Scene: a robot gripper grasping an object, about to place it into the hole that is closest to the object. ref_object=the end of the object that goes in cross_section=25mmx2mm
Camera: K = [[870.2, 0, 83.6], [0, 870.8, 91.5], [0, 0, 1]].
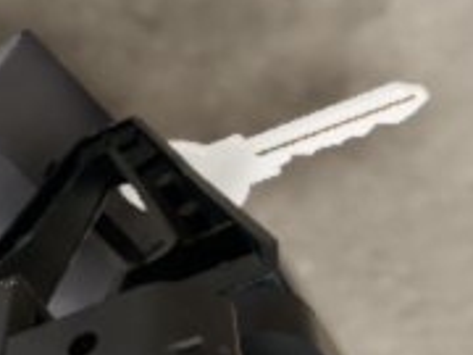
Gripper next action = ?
Swing the object's back end 3° up in the image, pivoting on its leading end. Twist it 17° clockwise, as seen from its back end. Shift the object 7 mm towards the camera. Then push it straight in.
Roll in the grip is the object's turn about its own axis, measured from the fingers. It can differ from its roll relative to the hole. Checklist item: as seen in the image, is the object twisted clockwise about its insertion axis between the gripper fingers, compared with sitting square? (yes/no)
No
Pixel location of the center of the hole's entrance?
[96, 217]
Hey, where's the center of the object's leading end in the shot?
[133, 201]
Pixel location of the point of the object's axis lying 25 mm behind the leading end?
[234, 162]
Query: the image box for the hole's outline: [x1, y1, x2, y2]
[41, 158, 147, 276]
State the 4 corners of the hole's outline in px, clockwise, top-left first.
[52, 158], [147, 256], [139, 276], [41, 176]
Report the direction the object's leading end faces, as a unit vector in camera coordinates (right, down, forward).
[-0.69, 0.36, 0.63]
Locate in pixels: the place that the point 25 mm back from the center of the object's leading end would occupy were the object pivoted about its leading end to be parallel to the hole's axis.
[231, 155]
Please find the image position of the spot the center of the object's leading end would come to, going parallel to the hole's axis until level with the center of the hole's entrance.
[117, 208]
